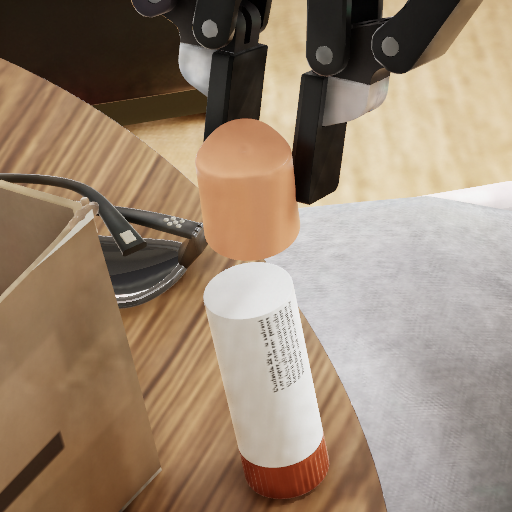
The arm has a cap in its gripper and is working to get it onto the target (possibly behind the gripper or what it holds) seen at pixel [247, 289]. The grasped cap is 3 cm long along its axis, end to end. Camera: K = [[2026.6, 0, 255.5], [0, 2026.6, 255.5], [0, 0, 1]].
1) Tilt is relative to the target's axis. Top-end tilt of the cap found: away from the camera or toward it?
The top end is tilted 6° toward the camera.
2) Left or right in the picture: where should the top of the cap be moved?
Left
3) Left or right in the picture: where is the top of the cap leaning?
Right
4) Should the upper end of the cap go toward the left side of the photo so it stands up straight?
Yes
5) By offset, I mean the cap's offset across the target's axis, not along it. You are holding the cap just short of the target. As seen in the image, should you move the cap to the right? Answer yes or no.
No
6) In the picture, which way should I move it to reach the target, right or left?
left
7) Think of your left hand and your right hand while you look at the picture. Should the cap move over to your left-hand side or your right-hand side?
It should move over to the left-hand side.
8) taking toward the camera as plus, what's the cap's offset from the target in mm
+2 mm
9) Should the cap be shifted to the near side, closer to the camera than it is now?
No
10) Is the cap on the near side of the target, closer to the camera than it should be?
Yes
